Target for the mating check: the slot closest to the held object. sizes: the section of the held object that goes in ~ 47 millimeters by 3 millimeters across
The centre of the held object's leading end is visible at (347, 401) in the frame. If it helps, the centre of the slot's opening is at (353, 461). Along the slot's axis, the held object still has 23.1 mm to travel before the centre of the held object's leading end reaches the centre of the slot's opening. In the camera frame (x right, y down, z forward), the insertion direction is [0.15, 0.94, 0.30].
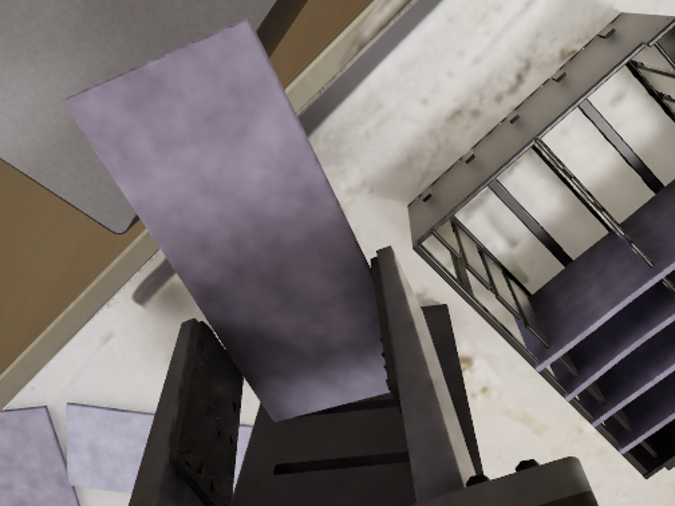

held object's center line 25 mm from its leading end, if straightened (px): (333, 323)
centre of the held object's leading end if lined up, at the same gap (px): (341, 396)

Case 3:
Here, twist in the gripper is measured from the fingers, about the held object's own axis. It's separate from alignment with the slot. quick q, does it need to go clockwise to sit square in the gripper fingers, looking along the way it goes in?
no

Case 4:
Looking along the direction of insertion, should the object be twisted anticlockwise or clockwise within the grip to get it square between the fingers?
anticlockwise
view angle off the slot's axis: 52°

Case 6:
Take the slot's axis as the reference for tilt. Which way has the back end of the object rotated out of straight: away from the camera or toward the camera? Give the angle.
Toward the camera, 8°

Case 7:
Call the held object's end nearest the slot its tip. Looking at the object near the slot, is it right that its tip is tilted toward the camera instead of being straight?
No
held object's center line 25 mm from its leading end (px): (311, 337)
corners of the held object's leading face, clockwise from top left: (277, 416), (422, 378), (422, 385), (276, 423)

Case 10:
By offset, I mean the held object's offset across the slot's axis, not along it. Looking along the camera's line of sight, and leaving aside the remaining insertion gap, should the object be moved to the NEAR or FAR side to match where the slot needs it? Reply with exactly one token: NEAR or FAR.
FAR

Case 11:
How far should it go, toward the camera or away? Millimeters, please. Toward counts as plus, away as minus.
-3 mm

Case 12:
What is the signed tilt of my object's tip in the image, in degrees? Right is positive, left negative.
16°

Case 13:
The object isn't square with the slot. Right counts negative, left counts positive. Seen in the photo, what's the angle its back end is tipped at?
16°

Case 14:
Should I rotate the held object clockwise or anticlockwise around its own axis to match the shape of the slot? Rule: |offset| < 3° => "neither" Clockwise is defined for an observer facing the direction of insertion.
anticlockwise

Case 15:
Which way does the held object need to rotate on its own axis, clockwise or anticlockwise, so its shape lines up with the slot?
anticlockwise
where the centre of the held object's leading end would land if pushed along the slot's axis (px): (359, 468)
